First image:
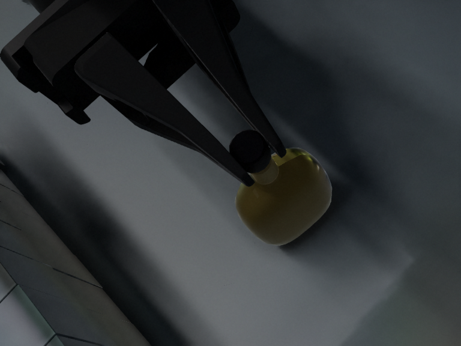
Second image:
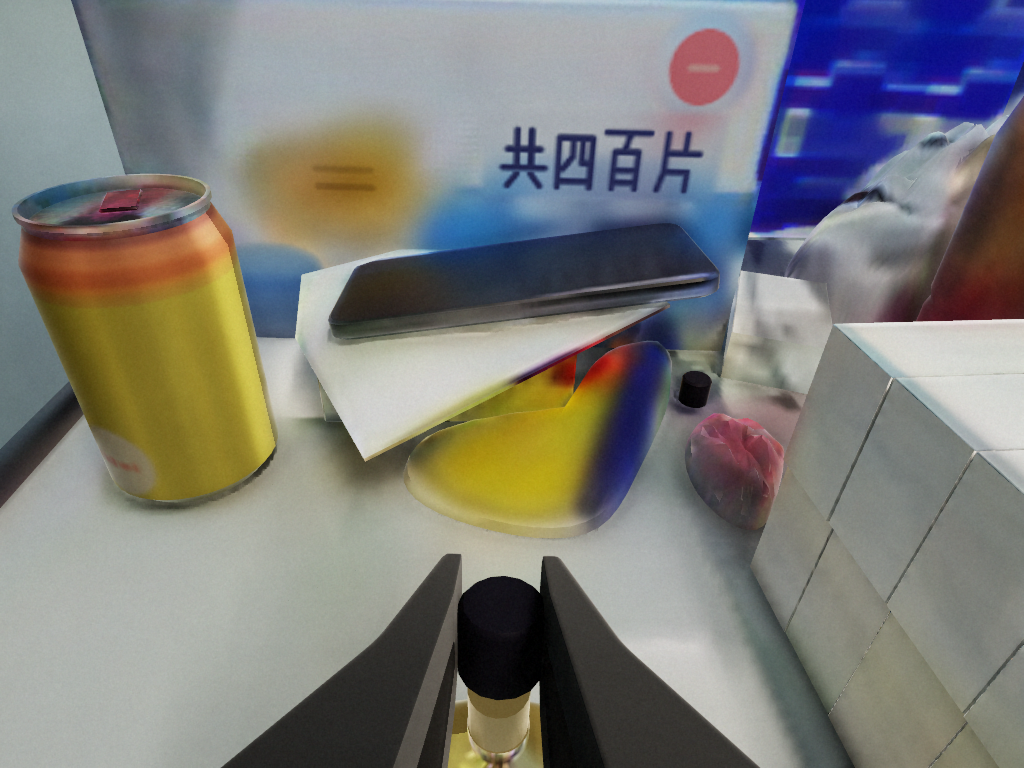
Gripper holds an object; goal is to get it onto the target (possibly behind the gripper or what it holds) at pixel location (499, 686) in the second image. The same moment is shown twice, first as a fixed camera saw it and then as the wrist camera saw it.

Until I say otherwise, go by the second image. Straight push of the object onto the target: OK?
No. Swing the object's rear end 10 degrees to the near side, pivoting on its lower end. Then guide it straight on.
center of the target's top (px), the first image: (258, 162)
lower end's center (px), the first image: (253, 155)
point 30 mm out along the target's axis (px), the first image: (236, 132)
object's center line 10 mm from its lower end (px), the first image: (248, 149)
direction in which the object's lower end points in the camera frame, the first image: [0.22, 0.24, 0.95]
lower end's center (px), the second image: (500, 664)
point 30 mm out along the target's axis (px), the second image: (501, 576)
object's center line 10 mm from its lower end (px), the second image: (501, 621)
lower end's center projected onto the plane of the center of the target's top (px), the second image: (499, 687)
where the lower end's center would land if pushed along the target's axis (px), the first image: (258, 162)
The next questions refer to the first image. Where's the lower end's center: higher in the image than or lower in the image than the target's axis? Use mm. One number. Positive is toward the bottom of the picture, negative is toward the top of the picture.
0
